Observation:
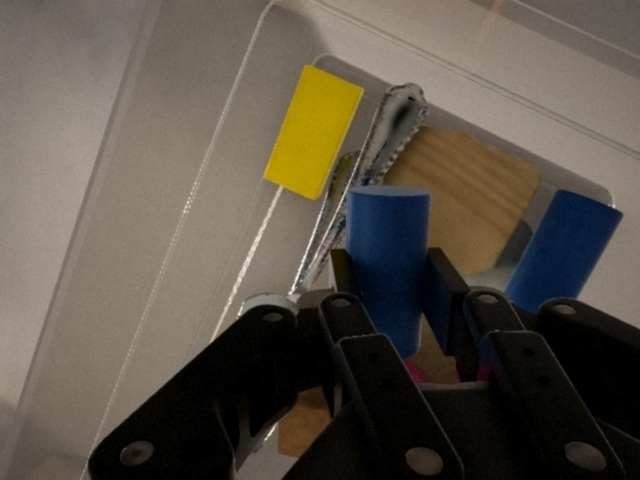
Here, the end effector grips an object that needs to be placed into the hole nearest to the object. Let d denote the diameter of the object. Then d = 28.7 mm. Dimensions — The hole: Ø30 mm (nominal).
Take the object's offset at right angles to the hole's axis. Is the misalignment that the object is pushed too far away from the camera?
Yes
